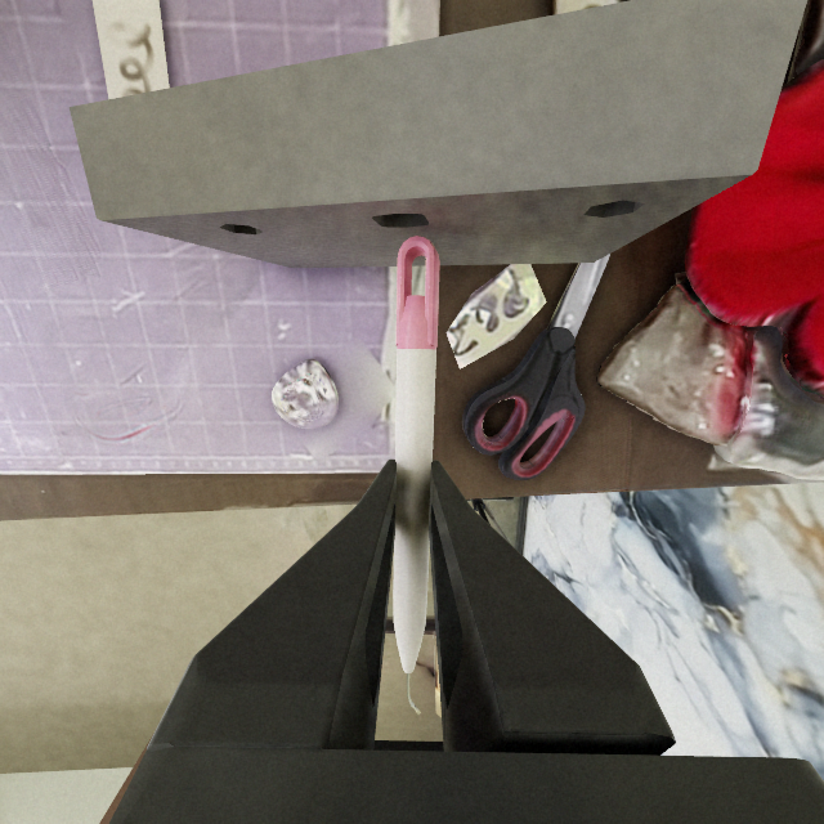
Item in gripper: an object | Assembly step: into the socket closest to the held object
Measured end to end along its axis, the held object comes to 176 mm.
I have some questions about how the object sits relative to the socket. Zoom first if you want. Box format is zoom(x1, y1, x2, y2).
zoom(320, 150, 550, 380)
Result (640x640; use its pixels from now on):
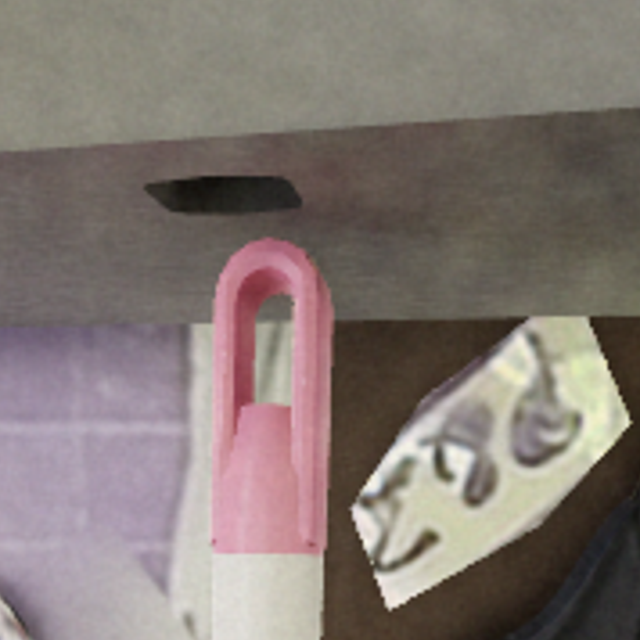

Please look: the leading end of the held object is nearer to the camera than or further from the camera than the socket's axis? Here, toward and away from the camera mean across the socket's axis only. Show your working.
Leading end at (276, 247), socket at (225, 196)
Gap along the axis ≈ 3.2 mm
Pushed straight in, it lands at (276, 214)
Its miss has a component of 16.6 px further from the camera
Scale that way ≈ 2.72 px/mm
Offset = 16.6 / 2.72 = 6.1 mm
Final answer: further

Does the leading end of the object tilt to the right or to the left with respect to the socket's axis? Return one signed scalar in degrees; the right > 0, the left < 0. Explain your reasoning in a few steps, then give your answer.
Leading end at (276, 247)
30 mm back along its center line: (268, 528)
If it were straight, that would be at (269, 528)
The difference has a component of 1.5 px to the left
At about 8.51 px/mm, that's 1.5 / 8.51 = 0.2 mm
Its tail end leans asin(0.2 / 30) = 0° that way
Final answer: 0

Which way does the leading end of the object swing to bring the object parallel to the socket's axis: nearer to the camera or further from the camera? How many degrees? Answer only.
nearer, 7 degrees

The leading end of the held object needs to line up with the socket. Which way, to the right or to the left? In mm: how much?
left, 5.4 mm

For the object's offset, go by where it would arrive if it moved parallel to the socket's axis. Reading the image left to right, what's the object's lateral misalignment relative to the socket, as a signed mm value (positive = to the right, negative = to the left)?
+5.4 mm

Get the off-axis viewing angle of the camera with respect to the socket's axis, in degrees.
75 degrees

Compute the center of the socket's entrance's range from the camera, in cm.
10.3 cm

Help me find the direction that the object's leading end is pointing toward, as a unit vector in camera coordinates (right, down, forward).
[0.02, -0.98, -0.17]
